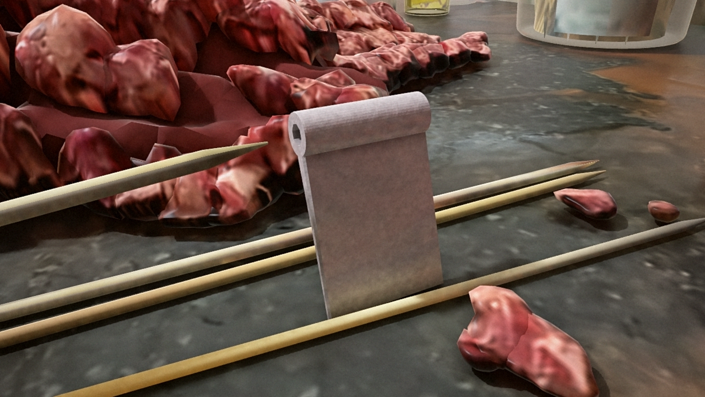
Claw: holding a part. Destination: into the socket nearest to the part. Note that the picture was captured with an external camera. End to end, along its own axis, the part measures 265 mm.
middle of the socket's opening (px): (296,134)
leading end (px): (267,142)
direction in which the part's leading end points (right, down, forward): [0.88, -0.29, 0.38]
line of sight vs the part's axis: 74 degrees
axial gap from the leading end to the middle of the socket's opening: 7 mm
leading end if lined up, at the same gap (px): (269,139)
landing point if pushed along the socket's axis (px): (295,137)

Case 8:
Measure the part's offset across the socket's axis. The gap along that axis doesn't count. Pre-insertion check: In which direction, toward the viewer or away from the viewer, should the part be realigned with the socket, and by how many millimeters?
Toward the viewer, 2 mm

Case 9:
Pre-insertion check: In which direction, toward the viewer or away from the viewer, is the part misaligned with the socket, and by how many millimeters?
Away from the viewer, 2 mm

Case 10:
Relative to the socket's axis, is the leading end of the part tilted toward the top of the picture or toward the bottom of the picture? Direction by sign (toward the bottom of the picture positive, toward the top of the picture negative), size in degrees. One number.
-4

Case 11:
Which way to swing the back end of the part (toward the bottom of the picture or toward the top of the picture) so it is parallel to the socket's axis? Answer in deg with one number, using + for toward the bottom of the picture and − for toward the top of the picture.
-4
